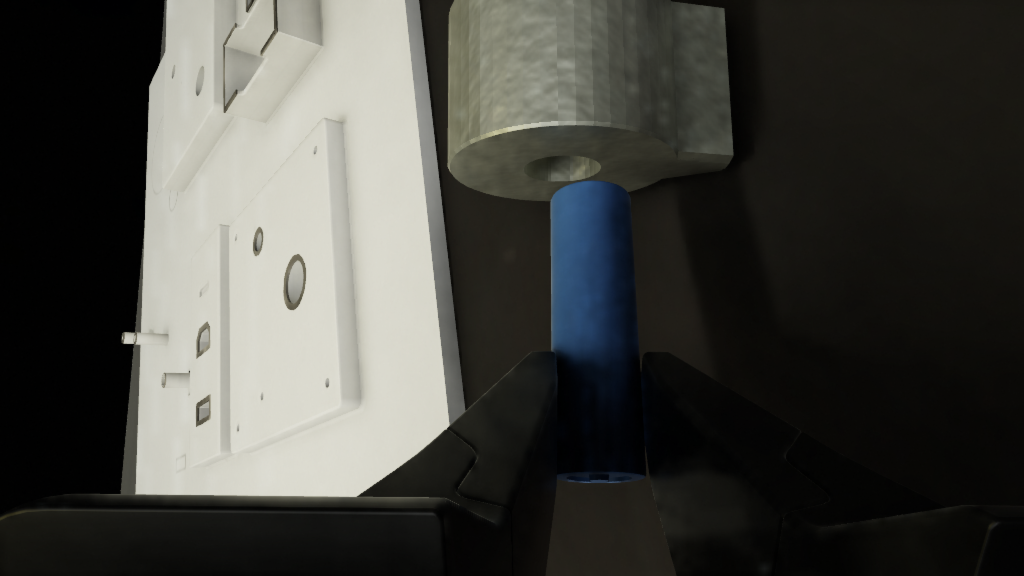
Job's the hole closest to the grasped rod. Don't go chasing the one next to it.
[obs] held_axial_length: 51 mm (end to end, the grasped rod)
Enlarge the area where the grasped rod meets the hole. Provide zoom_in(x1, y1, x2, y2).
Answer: zoom_in(380, 126, 830, 576)
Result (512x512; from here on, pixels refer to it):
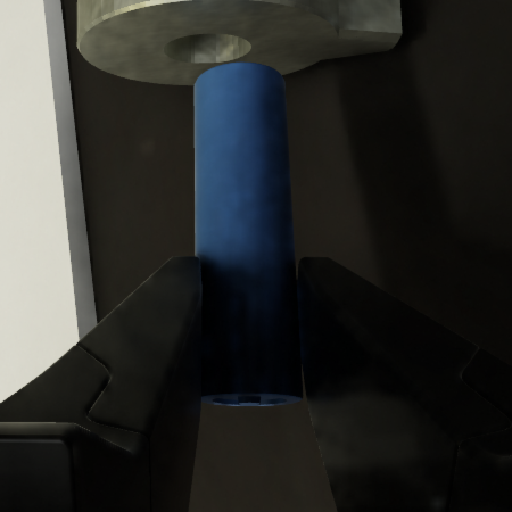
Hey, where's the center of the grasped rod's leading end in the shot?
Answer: [239, 79]
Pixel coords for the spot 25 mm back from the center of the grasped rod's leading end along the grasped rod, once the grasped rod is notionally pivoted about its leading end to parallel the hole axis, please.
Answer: [243, 234]
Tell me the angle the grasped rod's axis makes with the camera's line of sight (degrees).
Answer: 60
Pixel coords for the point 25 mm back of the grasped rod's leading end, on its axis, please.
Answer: [243, 226]
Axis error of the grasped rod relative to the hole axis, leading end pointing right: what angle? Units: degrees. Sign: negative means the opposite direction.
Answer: 0
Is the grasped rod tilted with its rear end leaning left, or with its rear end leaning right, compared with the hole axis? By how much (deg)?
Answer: 0°
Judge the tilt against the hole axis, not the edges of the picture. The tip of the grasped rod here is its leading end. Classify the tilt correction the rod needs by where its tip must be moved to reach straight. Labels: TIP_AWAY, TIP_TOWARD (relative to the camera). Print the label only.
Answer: TIP_TOWARD
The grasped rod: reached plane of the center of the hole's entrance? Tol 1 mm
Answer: No
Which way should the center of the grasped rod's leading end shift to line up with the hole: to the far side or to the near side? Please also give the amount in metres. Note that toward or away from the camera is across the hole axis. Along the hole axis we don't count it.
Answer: 0.007 m to the far side
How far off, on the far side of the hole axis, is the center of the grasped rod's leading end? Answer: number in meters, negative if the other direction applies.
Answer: -0.007
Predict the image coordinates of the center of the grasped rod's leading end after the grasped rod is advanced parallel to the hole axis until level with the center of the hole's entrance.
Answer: [237, 33]
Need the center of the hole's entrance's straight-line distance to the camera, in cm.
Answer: 13.5 cm
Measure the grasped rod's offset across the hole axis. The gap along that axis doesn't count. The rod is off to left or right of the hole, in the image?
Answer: Right
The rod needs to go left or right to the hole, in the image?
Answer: Left
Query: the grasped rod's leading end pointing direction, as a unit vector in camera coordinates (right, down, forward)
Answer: [0.01, -0.93, 0.37]
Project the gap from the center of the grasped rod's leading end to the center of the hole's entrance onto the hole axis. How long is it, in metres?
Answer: 0.008 m
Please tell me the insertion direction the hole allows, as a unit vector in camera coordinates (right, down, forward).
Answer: [-0.01, -0.99, 0.16]
